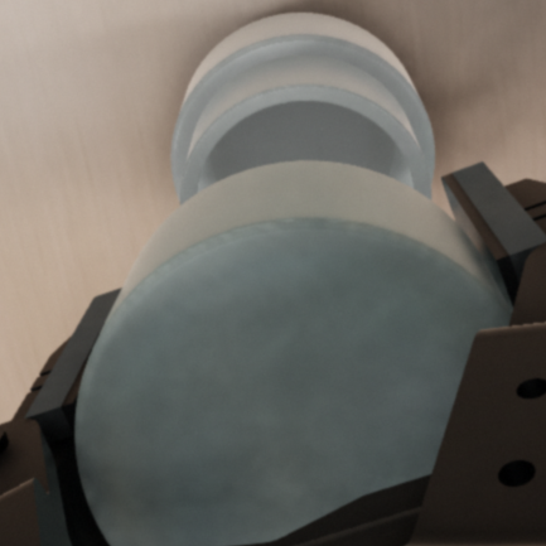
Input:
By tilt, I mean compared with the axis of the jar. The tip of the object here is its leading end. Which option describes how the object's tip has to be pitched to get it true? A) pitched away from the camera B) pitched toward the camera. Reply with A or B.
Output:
B

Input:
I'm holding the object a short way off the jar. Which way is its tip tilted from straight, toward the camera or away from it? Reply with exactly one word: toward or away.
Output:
away

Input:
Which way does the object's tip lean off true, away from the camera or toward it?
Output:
Away

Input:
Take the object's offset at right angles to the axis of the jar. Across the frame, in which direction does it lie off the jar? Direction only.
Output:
left

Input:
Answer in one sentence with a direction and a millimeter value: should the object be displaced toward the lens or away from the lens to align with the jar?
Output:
It should be displaced 5 mm toward the lens.

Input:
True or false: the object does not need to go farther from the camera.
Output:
True

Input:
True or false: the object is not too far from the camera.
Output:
False
